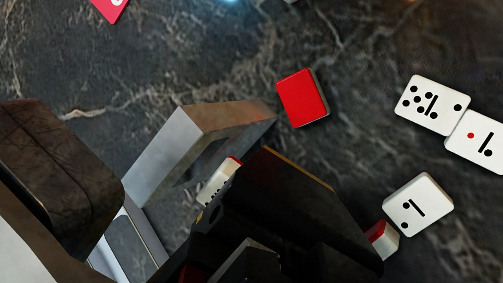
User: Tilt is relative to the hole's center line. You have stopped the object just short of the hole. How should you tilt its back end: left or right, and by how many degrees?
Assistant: Left, 13°

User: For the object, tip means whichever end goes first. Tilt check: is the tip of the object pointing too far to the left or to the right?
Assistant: left

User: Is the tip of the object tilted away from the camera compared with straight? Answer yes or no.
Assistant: no
